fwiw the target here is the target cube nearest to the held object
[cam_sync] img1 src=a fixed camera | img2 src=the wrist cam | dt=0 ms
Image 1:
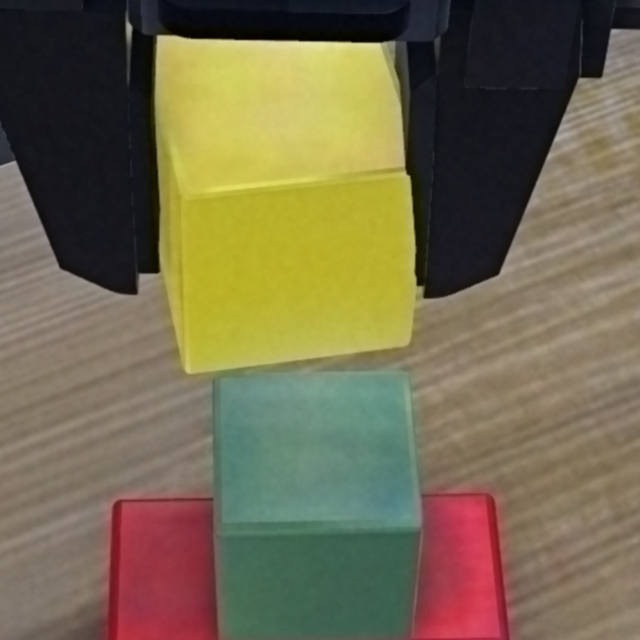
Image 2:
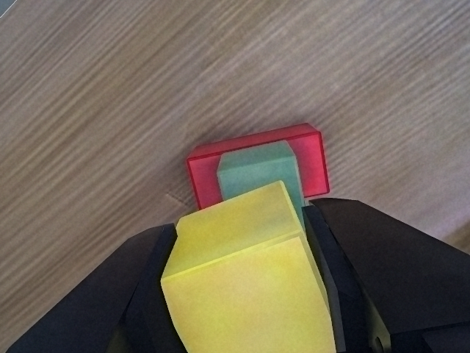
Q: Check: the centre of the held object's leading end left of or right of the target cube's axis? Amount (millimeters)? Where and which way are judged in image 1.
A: 5 mm left
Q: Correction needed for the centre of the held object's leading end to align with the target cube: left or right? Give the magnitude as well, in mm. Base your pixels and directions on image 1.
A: 5 mm right
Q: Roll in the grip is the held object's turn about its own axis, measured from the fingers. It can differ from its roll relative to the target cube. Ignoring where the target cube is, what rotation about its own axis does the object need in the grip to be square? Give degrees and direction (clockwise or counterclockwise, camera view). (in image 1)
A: 10° clockwise
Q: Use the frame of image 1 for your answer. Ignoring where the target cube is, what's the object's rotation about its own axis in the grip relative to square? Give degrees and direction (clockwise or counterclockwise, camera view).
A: 10° counterclockwise
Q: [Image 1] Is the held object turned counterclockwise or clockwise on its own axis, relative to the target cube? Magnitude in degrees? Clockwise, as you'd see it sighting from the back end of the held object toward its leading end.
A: 9° counterclockwise
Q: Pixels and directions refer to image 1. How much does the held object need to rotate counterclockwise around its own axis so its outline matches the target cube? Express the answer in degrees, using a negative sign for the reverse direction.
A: -9
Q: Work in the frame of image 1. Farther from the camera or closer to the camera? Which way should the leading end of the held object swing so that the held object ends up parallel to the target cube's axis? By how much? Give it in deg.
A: 0°
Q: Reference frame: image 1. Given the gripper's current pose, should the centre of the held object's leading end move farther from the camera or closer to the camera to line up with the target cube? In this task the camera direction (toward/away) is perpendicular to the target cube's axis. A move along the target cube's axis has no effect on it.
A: Closer
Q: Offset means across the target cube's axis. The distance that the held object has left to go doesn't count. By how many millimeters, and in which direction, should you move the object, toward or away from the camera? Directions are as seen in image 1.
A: 1 mm toward the camera
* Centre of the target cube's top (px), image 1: [315, 446]
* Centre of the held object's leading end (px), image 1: [277, 279]
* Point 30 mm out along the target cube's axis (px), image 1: [318, 302]
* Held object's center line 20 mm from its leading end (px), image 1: [280, 164]
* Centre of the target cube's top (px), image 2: [263, 201]
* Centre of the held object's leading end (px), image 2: [249, 245]
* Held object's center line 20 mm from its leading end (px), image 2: [252, 289]
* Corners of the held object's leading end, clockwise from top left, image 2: [178, 217], [281, 178], [317, 271], [221, 304]
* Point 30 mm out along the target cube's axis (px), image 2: [269, 239]
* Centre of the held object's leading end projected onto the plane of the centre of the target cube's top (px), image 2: [248, 201]
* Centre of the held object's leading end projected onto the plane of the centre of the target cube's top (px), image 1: [277, 441]
